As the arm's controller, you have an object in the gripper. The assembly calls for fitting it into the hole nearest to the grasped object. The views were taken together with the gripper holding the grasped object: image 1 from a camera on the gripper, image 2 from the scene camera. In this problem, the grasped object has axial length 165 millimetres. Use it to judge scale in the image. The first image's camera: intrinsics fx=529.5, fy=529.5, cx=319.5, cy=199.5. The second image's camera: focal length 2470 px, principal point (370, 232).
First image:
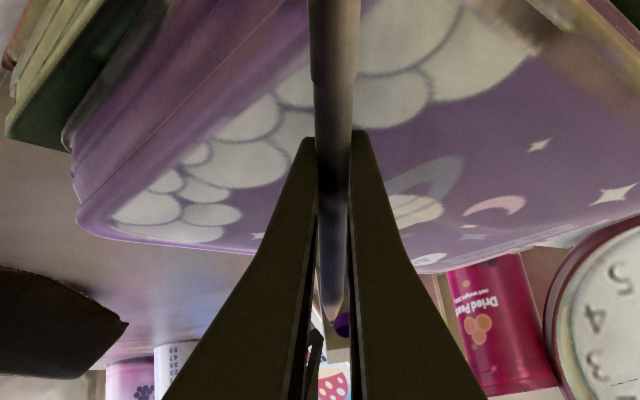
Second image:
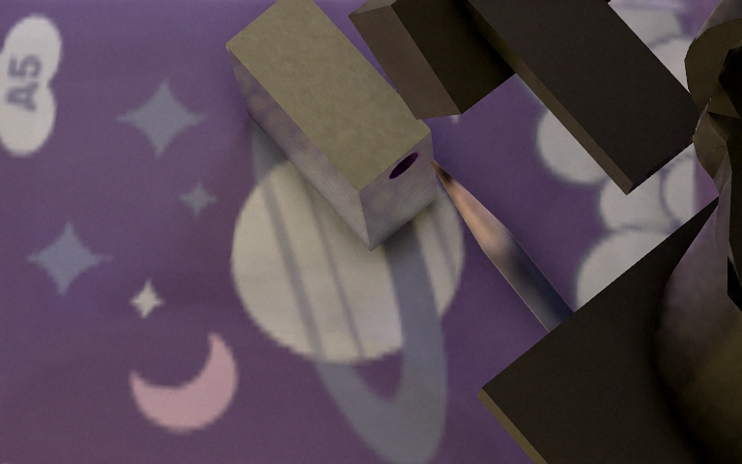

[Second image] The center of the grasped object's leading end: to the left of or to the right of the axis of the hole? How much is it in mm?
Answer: Right, 5.2 mm

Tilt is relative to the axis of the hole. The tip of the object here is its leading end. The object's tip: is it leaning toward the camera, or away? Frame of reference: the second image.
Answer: toward

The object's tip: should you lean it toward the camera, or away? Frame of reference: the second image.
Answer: away

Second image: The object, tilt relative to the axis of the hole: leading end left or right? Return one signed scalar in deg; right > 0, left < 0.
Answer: 3

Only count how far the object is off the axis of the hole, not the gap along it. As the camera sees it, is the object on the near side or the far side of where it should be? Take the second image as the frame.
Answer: the far side

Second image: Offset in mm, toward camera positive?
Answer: -1.3 mm
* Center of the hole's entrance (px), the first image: (346, 325)
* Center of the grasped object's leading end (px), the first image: (331, 324)
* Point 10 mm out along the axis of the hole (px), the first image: (347, 320)
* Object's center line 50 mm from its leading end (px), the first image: (331, 256)
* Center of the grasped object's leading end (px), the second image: (432, 161)
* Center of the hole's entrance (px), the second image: (404, 165)
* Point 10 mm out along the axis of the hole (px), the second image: (434, 198)
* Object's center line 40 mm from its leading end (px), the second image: (547, 304)
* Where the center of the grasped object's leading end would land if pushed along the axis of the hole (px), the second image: (422, 150)
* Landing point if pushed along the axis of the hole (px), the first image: (331, 325)
